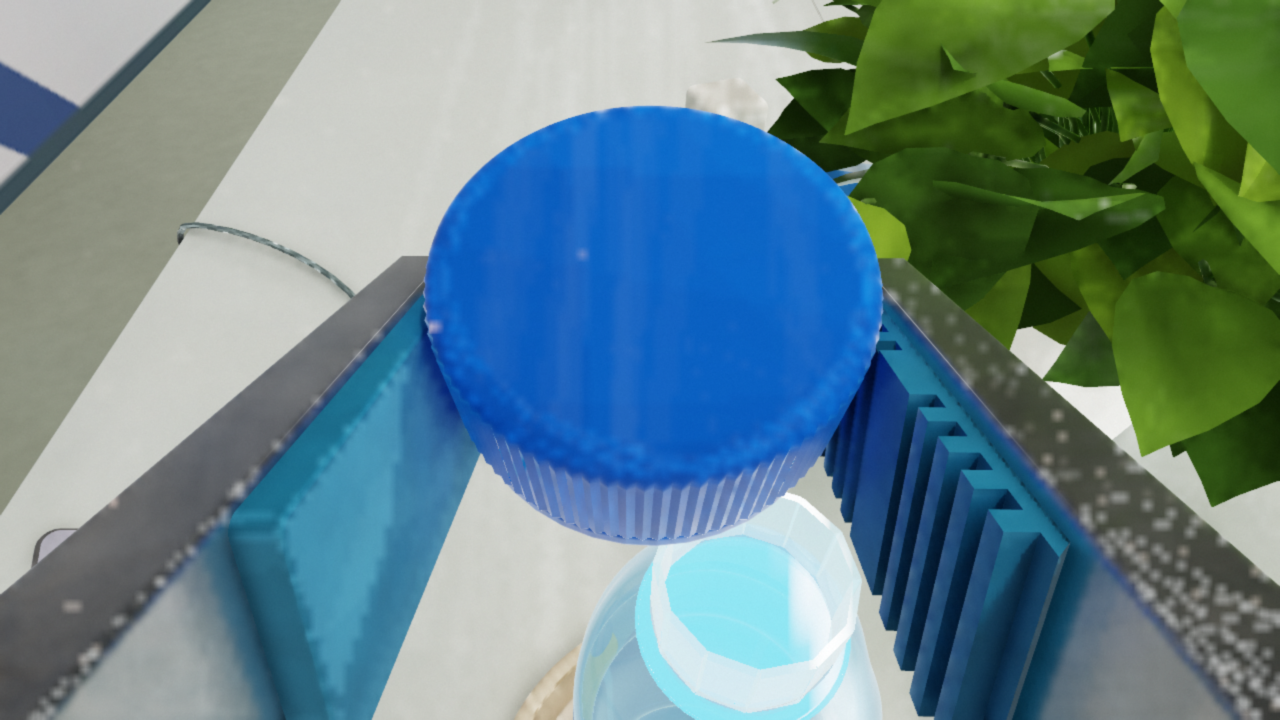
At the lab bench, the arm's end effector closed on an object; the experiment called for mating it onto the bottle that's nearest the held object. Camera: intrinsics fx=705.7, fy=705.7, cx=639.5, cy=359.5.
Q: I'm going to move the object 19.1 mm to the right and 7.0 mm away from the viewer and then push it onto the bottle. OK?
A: No. Tilt the object's top 2 degrees to the left and 13 degrees away from the viewer, pivoting on its bottom. Then make that move, and slide it straight on.

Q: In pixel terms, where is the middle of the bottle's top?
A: (756, 570)

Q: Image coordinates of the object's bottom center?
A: (648, 368)

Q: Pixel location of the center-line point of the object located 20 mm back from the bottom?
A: (653, 259)

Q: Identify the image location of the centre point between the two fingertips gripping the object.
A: (650, 349)

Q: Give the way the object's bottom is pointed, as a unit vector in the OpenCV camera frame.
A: [-0.01, 0.49, 0.87]

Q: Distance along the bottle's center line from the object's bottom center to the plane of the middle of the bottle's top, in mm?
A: 54.7 mm

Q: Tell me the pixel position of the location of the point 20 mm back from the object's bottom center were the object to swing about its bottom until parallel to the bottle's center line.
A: (655, 223)

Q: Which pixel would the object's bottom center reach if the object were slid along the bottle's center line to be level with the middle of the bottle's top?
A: (639, 584)

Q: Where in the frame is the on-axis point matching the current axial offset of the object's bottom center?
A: (822, 353)
